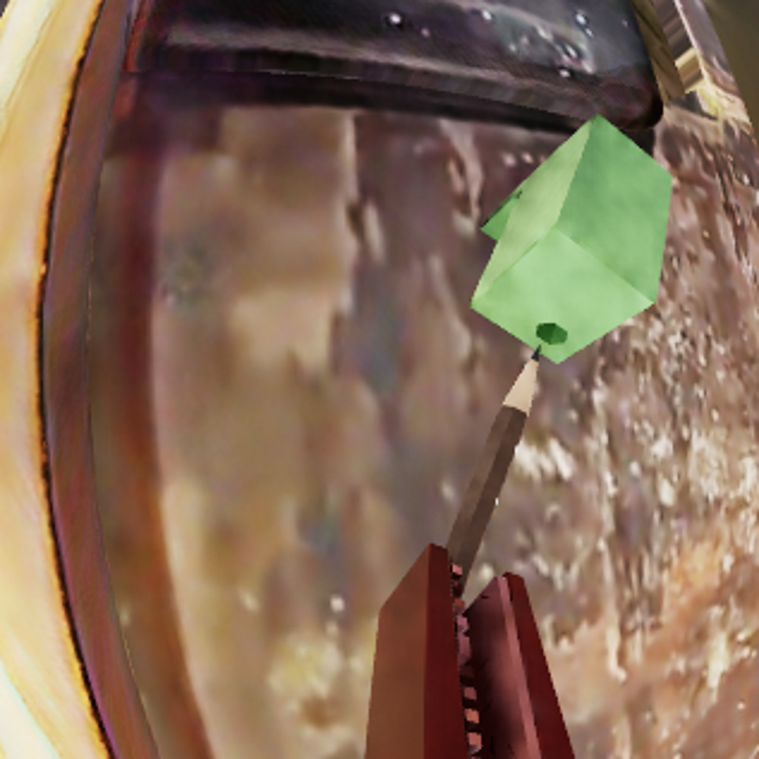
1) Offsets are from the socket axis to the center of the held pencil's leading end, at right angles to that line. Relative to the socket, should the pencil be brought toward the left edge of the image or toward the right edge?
It should be brought toward the right edge.
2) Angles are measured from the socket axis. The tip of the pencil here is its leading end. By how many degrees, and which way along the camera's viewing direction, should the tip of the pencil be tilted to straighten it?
15° away from the camera
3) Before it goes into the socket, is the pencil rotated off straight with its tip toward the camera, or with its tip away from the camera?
It's rotated with its tip toward the camera.
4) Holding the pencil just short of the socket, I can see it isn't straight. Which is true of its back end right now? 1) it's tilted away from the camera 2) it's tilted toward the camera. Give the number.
1
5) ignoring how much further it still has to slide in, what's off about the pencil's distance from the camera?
it's too close
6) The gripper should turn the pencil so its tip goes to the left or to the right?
So the tip goes to the left.
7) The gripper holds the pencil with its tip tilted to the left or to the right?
The tip is tilted to the right.
